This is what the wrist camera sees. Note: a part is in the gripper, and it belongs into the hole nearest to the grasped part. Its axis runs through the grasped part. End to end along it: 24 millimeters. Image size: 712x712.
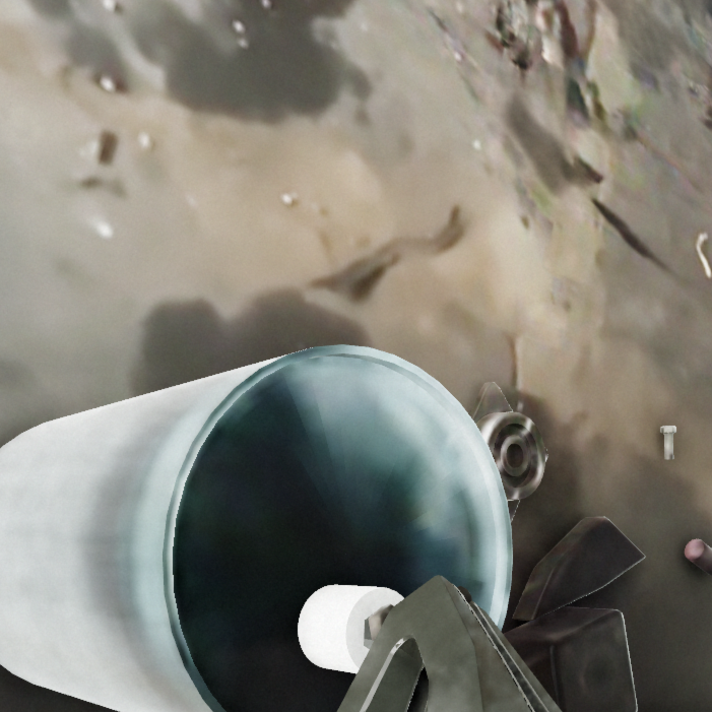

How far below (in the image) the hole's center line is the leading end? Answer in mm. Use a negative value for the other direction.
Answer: -1
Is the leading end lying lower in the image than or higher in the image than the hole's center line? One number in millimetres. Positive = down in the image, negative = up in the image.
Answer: -1
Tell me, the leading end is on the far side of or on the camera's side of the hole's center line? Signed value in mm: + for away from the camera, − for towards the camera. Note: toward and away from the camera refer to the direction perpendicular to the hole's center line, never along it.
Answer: -2
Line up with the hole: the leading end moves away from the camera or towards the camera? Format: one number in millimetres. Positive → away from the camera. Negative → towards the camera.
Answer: 2
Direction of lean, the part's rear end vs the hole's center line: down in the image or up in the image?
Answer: Up
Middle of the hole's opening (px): (381, 631)
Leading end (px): (383, 629)
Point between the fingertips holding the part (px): (436, 610)
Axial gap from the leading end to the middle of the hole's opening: 3 mm
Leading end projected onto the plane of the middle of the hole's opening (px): (374, 628)
